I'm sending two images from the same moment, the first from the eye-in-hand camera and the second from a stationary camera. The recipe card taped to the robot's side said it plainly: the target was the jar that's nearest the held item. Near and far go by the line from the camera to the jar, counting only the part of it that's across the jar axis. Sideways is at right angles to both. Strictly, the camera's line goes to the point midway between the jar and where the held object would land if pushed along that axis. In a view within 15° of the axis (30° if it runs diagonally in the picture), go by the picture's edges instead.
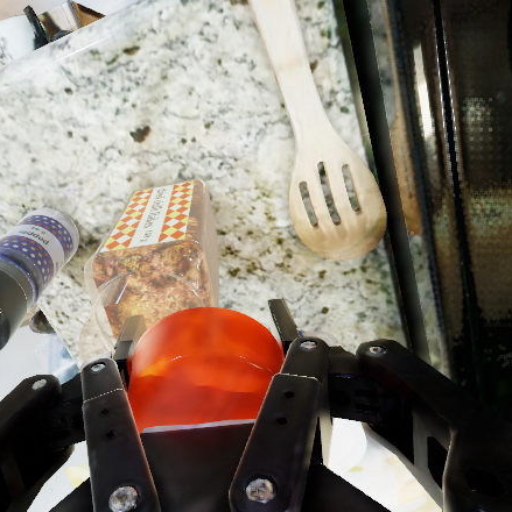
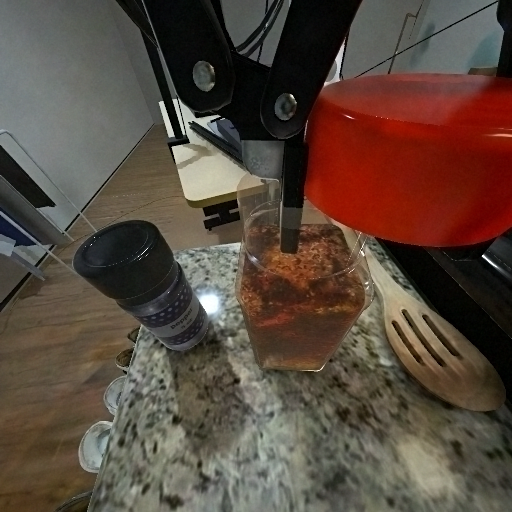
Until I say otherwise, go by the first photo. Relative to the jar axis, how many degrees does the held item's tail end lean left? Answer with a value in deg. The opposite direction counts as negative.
-1

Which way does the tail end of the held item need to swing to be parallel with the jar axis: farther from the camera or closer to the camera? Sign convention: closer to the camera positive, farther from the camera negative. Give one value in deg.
0

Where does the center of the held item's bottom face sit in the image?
(207, 367)

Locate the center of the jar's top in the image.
(141, 355)

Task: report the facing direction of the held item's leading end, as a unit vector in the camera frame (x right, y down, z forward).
[0.04, -0.42, 0.91]

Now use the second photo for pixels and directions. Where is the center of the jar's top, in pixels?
(306, 183)

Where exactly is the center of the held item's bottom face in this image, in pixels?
(390, 182)

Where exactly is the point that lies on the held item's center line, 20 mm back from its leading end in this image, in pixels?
(430, 102)

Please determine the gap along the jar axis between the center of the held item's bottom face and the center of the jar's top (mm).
3.3 mm

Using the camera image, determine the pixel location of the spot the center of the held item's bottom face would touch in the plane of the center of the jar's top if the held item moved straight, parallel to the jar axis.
(386, 191)

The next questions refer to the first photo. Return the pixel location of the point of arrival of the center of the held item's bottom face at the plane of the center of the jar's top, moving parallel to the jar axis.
(207, 361)
